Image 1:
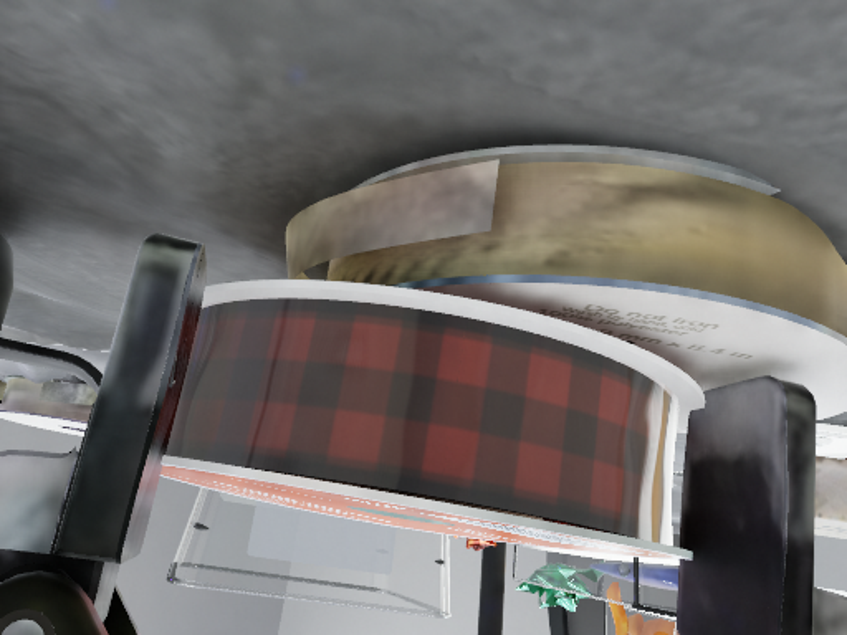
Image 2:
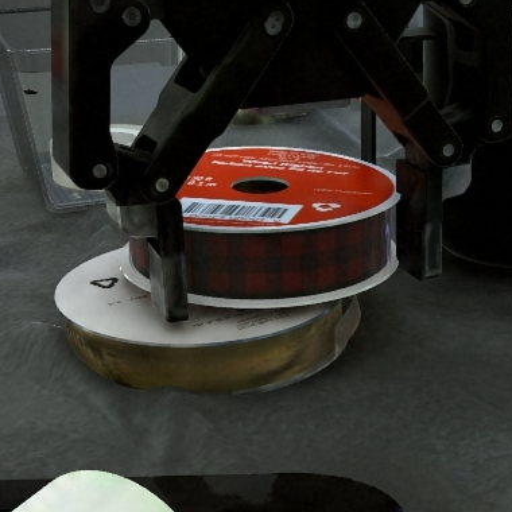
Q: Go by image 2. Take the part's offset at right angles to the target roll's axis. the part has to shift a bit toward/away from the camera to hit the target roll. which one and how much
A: toward, 9.9 mm

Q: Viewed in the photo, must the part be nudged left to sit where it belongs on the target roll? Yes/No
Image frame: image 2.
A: Yes

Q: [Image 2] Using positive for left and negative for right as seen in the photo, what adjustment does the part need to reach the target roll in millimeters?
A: +7.3 mm

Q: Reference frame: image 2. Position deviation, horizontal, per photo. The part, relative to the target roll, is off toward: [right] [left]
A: Right
